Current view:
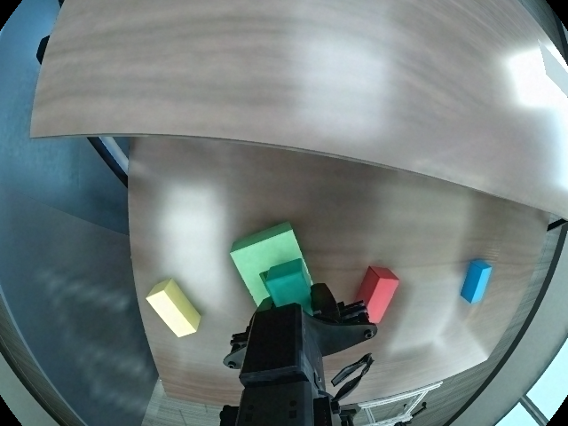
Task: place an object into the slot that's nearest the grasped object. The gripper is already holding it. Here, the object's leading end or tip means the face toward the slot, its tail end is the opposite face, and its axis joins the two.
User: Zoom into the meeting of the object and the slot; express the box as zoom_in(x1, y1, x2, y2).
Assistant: zoom_in(220, 220, 370, 370)
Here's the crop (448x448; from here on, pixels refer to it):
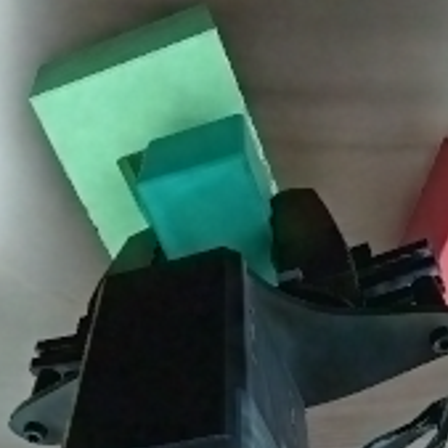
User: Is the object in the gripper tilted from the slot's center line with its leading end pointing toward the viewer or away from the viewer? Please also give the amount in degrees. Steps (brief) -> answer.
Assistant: If it were straight, the object would be seen about 34° from end-on
It's seen about 29° from end-on
Its tail end leans 34 - 29 = 5° toward the viewer, so its leading end points away from the viewer
Final answer: 5 degrees away
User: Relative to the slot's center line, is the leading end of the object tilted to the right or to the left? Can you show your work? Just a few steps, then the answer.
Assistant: Leading end at (228, 213)
10 mm back along its center line: (228, 230)
If it were straight, that would be at (233, 232)
The difference has a component of 4.6 px to the left
At about 3.52 px/mm, that's 4.6 / 3.52 = 1.3 mm
Its tail end leans asin(1.3 / 10) = 7° that way, so its leading end points to the right
Final answer: right
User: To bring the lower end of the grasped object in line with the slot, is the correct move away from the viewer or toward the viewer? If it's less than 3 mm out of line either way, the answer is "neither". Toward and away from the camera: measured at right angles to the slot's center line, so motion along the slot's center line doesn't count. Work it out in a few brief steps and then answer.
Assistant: Leading end at (228, 213), slot at (195, 219)
Gap along the axis ≈ 16.6 mm
Pushed straight in, it lands at (221, 185)
Its miss has a component of 27.9 px toward the viewer
Scale that way ≈ 2.56 px/mm
Offset = 27.9 / 2.56 = 10.9 mm
Final answer: away
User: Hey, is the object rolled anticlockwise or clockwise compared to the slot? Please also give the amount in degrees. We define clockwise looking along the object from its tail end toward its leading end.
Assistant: 1 degree clockwise
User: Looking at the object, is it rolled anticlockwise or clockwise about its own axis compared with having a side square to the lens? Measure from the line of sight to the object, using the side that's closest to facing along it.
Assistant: anticlockwise
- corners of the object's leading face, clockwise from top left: (146, 140), (242, 109), (304, 278), (216, 302)
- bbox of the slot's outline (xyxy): [114, 126, 266, 298]
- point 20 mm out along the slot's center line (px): (201, 255)
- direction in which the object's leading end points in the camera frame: [0.06, -0.17, 0.98]
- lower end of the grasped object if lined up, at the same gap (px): (200, 249)
